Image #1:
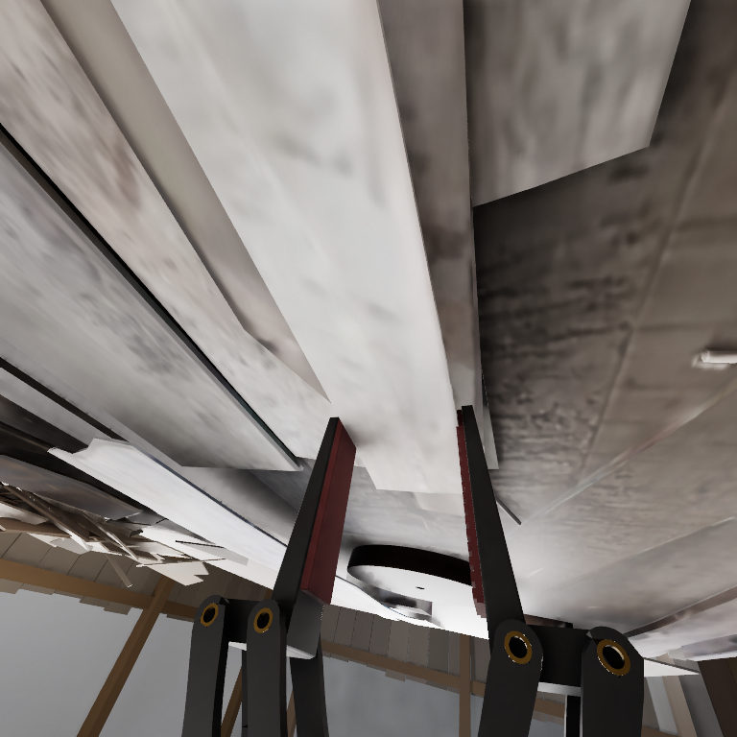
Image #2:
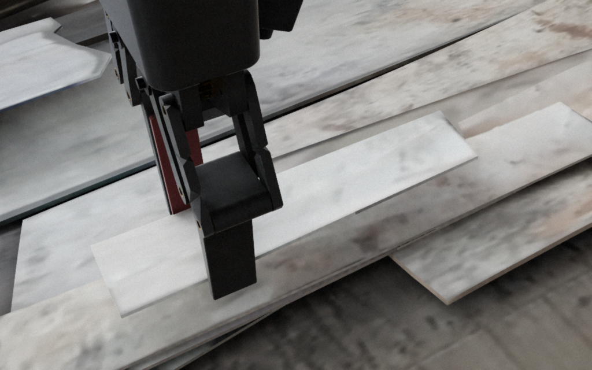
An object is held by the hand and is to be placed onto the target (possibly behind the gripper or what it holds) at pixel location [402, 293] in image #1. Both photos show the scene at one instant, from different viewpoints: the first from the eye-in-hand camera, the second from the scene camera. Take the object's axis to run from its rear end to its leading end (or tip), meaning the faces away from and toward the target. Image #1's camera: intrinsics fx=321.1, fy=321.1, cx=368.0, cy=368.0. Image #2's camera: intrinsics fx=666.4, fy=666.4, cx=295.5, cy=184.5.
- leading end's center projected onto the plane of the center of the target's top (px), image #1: (379, 307)
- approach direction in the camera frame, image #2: [0.13, 0.74, 0.66]
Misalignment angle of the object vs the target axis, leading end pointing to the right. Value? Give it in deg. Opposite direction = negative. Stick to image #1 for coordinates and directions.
1
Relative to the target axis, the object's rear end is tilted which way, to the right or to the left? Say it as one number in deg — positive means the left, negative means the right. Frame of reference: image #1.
1
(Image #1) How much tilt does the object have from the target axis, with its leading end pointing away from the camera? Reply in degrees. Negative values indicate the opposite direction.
1
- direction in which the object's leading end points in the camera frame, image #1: [0.21, -0.72, 0.66]
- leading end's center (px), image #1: (369, 346)
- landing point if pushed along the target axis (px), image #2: (310, 227)
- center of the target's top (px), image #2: (327, 235)
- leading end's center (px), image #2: (305, 199)
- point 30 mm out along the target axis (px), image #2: (321, 196)
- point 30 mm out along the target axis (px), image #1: (390, 348)
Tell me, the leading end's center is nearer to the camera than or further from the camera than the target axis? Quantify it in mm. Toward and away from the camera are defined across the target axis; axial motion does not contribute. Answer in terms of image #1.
9.2 mm further
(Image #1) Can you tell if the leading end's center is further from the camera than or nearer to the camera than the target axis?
further
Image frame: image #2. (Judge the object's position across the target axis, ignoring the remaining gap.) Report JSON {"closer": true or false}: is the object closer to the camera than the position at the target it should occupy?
{"closer": false}
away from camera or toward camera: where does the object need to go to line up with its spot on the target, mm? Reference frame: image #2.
toward camera, 7.8 mm
